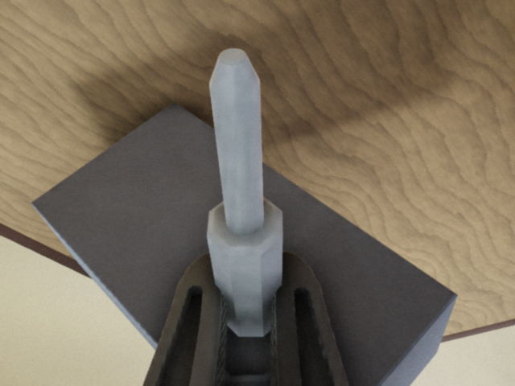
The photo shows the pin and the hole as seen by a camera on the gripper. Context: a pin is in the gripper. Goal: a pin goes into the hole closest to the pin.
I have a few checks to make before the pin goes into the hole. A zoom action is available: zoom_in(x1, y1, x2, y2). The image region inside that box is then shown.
zoom_in(80, 106, 360, 386)
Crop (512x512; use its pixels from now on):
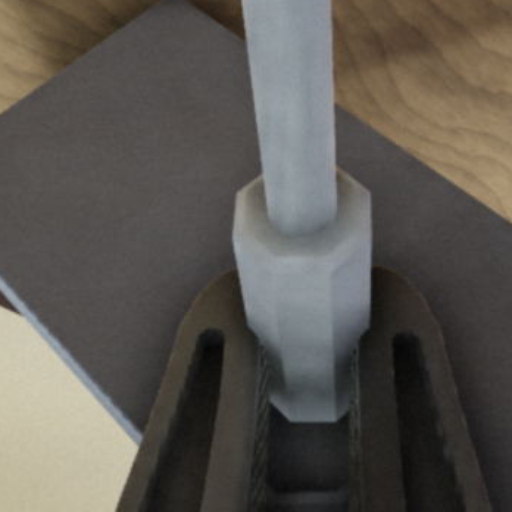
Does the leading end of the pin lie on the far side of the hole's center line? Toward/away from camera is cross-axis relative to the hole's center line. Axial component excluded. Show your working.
Leading end at [314, 375], hole at [308, 419]
Gap along the axis ≈ 5.4 mm
Pushed straight in, it lands at [321, 395]
Its miss has a component of 18.5 px away from the camera
Scale that way ≈ 8.0 px/mm
Offset = 18.5 / 8.0 = 2.3 mm
So: yes
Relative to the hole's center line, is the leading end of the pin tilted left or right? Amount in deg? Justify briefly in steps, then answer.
Leading end at [314, 375]
50 mm back along its center line: [290, 58]
If it were straight, that would be at [215, 71]
The difference has a component of 75.4 px right
At about 13.91 px/mm, that's 75.4 / 13.91 = 5.4 mm
Its back end leans asin(5.4 / 50) = 6° that way, so its leading end points left
So: 6° left
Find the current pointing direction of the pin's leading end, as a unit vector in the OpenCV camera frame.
[0.03, 0.63, 0.77]
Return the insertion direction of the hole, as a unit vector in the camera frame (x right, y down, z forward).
[0.13, 0.62, 0.78]
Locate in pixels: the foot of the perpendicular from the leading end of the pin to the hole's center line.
[300, 400]
